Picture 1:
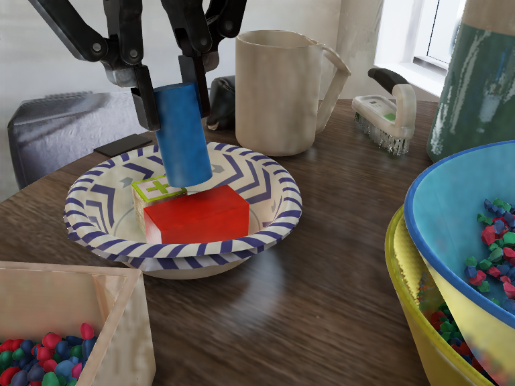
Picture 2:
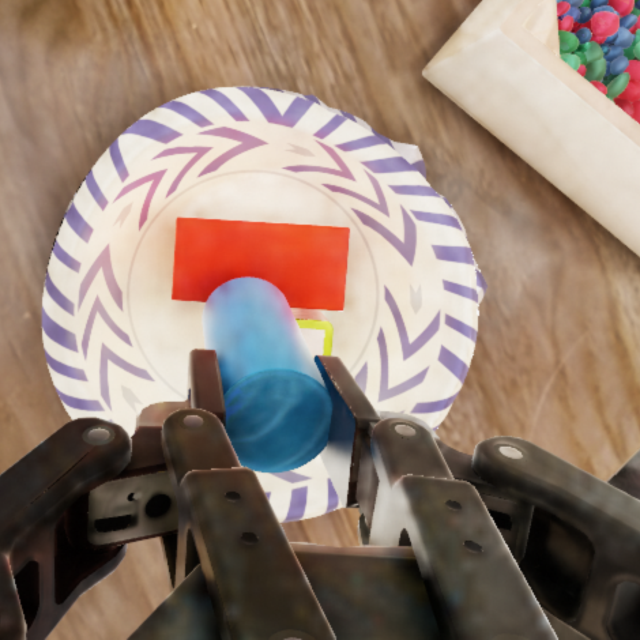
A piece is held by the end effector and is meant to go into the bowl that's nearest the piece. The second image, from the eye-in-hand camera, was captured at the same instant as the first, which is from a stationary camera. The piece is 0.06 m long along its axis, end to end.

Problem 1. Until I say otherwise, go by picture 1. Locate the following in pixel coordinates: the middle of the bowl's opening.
[187, 187]
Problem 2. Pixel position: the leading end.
[190, 179]
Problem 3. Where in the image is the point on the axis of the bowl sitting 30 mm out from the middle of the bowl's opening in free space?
[185, 145]
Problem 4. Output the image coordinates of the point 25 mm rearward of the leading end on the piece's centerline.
[182, 142]
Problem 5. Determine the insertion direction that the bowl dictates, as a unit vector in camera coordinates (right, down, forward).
[-0.03, 0.86, 0.51]
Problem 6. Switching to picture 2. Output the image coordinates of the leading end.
[246, 317]
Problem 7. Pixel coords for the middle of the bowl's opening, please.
[253, 313]
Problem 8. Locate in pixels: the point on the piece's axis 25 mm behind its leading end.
[255, 353]
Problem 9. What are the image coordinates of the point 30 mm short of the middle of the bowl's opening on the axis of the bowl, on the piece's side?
[260, 332]
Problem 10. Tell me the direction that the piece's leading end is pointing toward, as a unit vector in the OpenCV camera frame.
[-0.01, -0.31, 0.95]
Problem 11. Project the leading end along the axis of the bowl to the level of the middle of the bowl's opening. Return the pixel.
[245, 315]
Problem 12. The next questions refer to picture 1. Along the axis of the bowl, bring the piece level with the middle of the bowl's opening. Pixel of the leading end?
[191, 185]
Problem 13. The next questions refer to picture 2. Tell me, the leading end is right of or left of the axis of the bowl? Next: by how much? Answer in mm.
2.8 mm left
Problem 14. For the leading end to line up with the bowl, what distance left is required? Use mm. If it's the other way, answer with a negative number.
-2.8
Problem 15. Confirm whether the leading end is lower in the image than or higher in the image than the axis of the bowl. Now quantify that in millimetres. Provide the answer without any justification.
0.4 mm lower
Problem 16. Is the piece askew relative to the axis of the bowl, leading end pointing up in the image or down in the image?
up
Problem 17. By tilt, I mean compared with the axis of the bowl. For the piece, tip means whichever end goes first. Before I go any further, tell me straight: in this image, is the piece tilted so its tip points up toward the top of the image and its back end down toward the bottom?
Yes
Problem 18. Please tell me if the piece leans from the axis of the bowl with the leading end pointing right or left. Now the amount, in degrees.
3 deg left
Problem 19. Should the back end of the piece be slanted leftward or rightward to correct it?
It should be slanted leftward.
